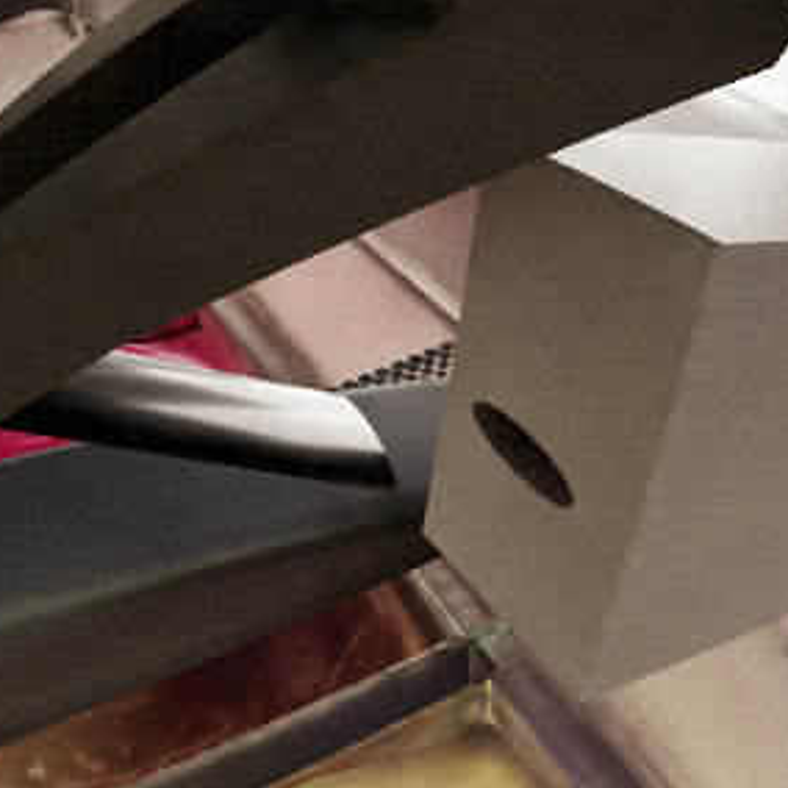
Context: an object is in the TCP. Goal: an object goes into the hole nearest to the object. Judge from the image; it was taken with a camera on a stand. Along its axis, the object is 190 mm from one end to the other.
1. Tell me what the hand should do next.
Swing the object's rear end 19° toward the bottom of the picture and 3° further from the camera, pivoting on its leading end. Move the object 4.2 mm toward the bottom of the picture and 3.5 mm further from the camera. Then guide it straight in.
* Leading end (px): [364, 440]
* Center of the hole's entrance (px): [520, 452]
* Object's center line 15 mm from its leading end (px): [217, 413]
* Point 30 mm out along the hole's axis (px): [264, 506]
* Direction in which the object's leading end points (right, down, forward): [0.89, 0.14, 0.43]
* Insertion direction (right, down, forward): [0.90, -0.19, 0.39]
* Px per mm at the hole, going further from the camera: 5.5
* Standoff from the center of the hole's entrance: 20.1 mm
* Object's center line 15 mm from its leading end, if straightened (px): [216, 469]
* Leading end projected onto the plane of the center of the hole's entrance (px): [531, 409]
